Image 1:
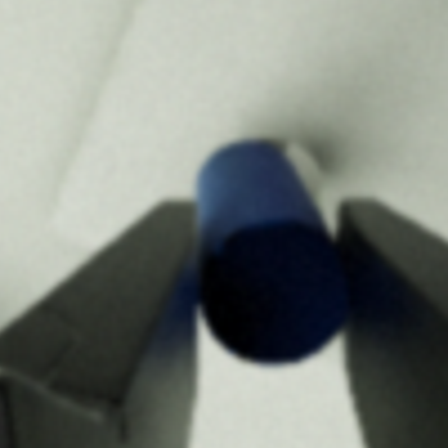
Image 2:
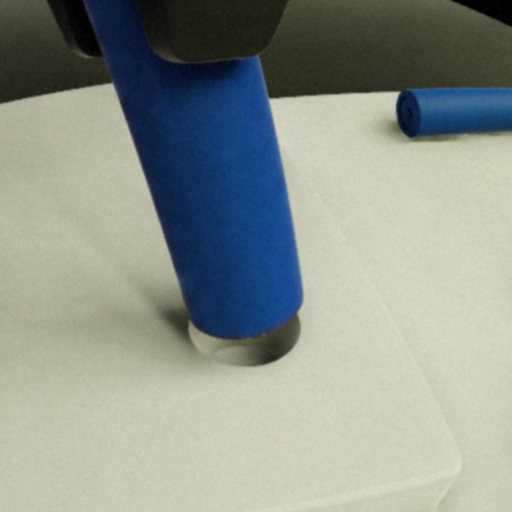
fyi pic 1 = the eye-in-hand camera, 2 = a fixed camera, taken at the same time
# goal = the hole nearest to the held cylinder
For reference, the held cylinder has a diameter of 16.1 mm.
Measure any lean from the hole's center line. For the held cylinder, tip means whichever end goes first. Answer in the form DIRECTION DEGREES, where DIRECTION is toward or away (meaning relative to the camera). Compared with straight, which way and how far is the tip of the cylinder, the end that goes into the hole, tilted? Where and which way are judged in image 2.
toward 5

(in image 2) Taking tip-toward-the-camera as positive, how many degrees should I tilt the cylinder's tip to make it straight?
-5 degrees

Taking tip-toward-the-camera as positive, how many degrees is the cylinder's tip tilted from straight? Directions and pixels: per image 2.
5 degrees

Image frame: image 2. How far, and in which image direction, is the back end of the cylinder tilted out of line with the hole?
11° to the left

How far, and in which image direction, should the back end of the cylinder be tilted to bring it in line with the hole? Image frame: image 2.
11° to the right

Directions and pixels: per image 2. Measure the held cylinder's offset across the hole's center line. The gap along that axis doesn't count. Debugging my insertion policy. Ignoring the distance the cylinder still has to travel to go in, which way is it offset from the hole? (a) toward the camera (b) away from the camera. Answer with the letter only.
a
